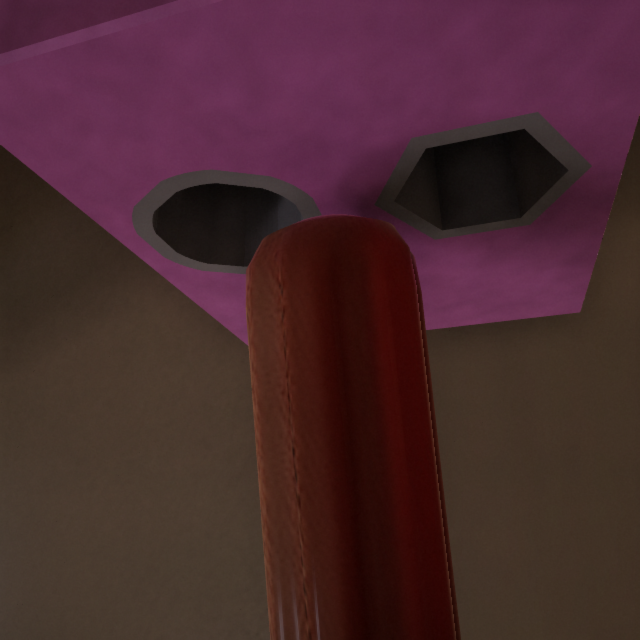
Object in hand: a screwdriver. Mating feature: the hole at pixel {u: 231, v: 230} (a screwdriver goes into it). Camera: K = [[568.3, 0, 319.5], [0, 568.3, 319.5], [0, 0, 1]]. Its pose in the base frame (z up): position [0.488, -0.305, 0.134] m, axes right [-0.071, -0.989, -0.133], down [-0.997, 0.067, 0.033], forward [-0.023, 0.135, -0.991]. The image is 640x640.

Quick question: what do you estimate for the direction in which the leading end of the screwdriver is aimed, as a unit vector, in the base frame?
[0.99, 0.04, -0.14]
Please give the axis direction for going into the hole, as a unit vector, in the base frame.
[0.91, 0.00, -0.41]
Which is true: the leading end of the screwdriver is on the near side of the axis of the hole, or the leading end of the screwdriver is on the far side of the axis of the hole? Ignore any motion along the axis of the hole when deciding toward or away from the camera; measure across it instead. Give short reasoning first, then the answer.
Leading end at (326, 221), hole at (231, 230)
Gap along the axis ≈ 5.5 mm
Pushed straight in, it lands at (325, 178)
Its miss has a component of 55.3 px to the near side
Scale that way ≈ 4.87 px/mm
Offset = 55.3 / 4.87 = 11.4 mm
=> near side
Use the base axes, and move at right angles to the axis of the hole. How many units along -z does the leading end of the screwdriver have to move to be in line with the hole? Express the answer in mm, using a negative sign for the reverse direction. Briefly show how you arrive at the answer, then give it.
Move right ≈ -10.7 mm, along [-0.10, -0.97, -0.21]
Move to the far side ≈ 11.3 mm, along [-0.40, 0.23, -0.89]
z: -10.7 × -0.21 + 11.3 × -0.89 = -7.8 mm
=> 7.8
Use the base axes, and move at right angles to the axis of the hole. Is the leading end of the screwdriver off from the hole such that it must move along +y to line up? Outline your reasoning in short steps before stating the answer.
Move right ≈ -10.7 mm, along [-0.10, -0.97, -0.21]
Move to the far side ≈ 11.3 mm, along [-0.40, 0.23, -0.89]
y: -10.7 × -0.97 + 11.3 × 0.23 = 13.0 mm
=> yes
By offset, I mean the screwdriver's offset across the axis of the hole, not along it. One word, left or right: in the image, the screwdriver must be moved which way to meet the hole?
left
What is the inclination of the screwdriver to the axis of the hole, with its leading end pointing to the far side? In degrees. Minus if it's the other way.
-15
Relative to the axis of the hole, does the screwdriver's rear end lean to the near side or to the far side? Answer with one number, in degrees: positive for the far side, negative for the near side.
15
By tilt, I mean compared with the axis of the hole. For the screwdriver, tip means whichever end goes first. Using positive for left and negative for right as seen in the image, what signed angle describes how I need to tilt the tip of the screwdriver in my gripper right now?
-6°
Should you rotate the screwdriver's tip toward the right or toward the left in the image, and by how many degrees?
Toward the right, 6°
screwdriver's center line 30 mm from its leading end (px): (355, 516)
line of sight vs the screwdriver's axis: 73°
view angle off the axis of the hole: 59°
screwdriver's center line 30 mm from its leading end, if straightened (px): (331, 525)
